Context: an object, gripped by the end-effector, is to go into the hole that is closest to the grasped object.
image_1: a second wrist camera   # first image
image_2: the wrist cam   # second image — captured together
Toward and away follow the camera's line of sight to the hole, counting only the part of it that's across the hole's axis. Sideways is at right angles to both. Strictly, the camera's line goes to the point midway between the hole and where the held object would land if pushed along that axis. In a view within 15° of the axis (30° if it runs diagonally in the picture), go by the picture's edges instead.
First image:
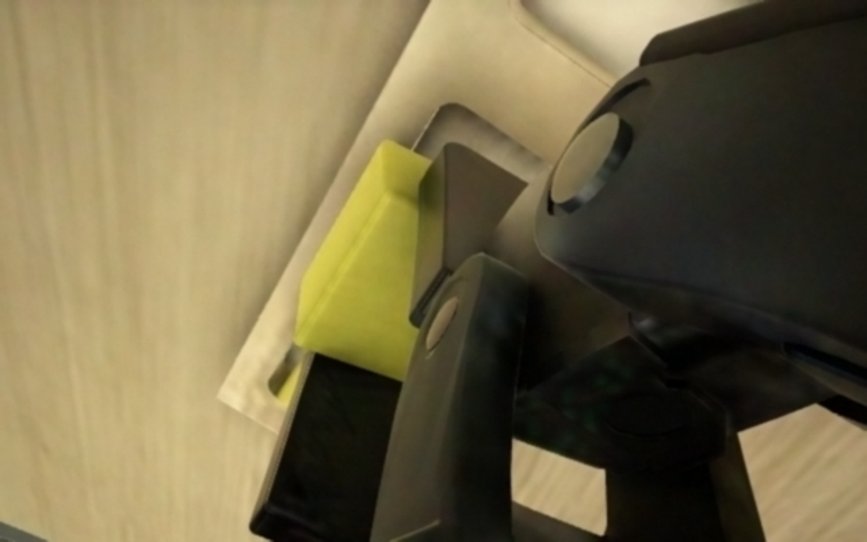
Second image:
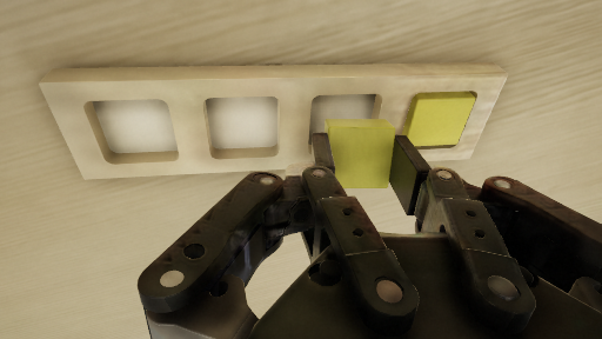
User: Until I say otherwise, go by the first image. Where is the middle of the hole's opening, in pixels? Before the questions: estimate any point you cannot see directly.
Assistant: (478, 231)
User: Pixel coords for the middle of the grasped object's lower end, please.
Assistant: (420, 248)
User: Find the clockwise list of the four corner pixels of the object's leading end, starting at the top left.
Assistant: (383, 134), (545, 215), (449, 337), (300, 280)
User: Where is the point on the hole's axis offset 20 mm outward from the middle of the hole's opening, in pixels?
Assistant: (455, 293)
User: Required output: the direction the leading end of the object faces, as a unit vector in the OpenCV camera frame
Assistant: [-0.09, -0.60, 0.80]
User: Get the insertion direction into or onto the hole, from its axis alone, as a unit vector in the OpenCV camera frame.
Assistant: [0.24, -0.52, 0.82]
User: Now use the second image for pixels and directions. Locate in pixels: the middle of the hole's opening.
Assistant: (343, 126)
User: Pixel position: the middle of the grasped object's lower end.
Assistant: (353, 147)
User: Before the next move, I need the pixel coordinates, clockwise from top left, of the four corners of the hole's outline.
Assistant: (311, 95), (384, 93), (370, 152), (307, 155)
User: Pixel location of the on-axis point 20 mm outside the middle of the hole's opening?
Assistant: (353, 149)
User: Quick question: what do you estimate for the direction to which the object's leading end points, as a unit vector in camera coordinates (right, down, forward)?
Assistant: [-0.05, -0.37, 0.93]
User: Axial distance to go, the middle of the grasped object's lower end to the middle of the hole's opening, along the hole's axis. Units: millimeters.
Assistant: 8.9 mm
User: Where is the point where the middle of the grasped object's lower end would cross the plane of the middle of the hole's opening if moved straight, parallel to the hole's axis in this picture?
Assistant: (349, 137)
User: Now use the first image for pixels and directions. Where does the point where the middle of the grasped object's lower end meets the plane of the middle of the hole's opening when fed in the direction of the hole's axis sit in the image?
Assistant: (433, 224)
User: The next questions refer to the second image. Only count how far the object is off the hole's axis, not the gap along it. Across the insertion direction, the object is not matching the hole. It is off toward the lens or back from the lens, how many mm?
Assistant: Back from the lens, 8.4 mm.
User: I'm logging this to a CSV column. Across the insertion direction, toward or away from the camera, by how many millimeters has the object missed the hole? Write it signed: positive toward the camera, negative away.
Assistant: -8.4
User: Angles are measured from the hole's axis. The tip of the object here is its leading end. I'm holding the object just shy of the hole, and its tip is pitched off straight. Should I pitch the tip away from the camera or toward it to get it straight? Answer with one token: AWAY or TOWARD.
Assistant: TOWARD
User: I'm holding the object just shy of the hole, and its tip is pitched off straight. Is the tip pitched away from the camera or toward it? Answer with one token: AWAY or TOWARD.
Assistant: AWAY
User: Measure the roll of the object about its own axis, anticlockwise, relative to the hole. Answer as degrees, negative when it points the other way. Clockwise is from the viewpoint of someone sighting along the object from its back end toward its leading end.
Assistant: 0
